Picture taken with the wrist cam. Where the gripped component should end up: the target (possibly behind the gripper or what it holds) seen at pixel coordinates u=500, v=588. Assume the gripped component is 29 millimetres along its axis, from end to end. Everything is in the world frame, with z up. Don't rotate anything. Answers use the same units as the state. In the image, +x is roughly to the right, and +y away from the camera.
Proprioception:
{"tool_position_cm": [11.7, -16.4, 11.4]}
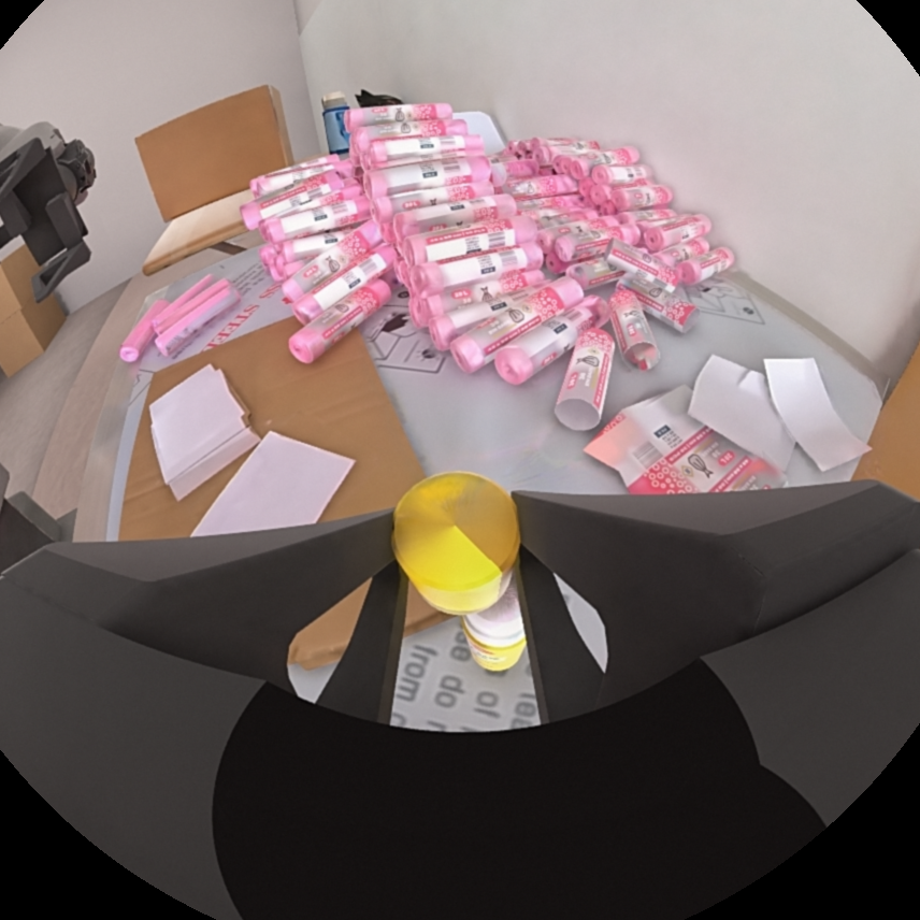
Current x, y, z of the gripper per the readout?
[11.7, -16.4, 11.4]
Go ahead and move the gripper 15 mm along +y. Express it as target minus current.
[0.0, 1.5, 0.0]
